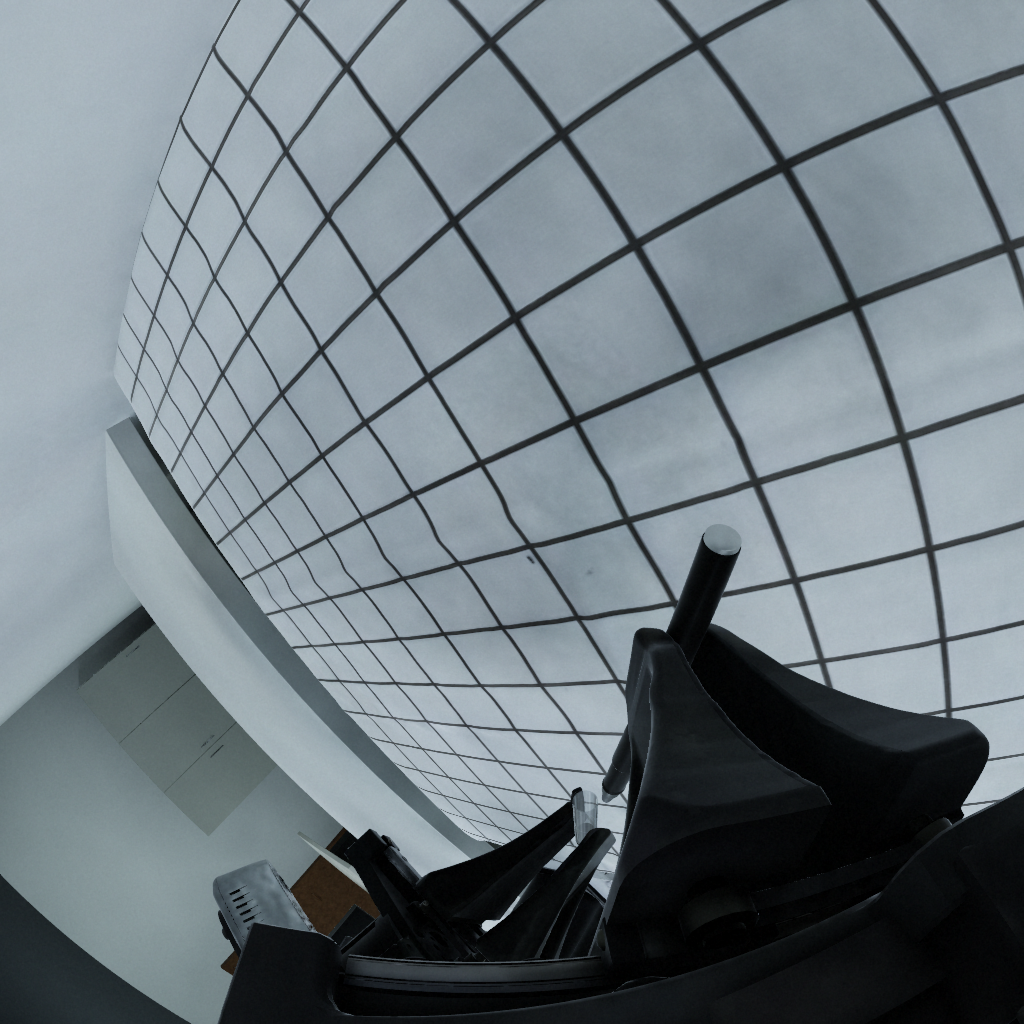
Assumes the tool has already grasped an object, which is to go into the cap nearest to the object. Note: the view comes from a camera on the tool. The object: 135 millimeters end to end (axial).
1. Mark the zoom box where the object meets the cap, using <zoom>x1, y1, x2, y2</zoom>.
<zoom>550, 730, 650, 830</zoom>
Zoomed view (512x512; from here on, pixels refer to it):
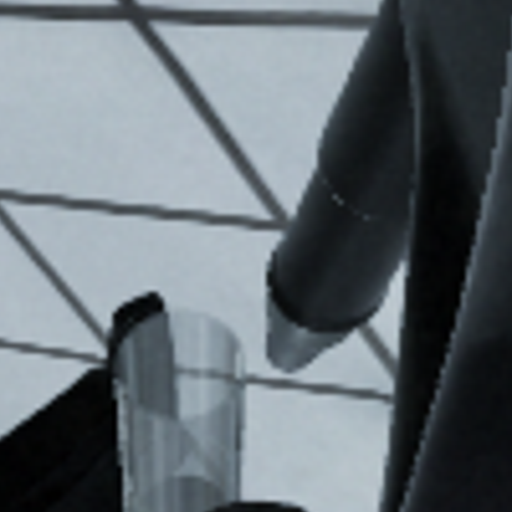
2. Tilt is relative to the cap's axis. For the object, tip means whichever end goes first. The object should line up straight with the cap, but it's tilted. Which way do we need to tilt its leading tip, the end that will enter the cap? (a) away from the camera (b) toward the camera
b
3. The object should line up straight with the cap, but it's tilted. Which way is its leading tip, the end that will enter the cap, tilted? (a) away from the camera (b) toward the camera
a
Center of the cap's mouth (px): (180, 364)
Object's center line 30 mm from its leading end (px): (368, 198)
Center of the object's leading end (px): (288, 352)
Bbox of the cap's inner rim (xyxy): [120, 313, 240, 417]
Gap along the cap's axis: 2.2 mm
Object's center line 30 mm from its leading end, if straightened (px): (296, 161)
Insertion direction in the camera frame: [0.12, 0.83, 0.54]
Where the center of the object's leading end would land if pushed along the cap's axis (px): (287, 365)
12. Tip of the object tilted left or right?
Left
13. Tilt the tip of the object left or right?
Right
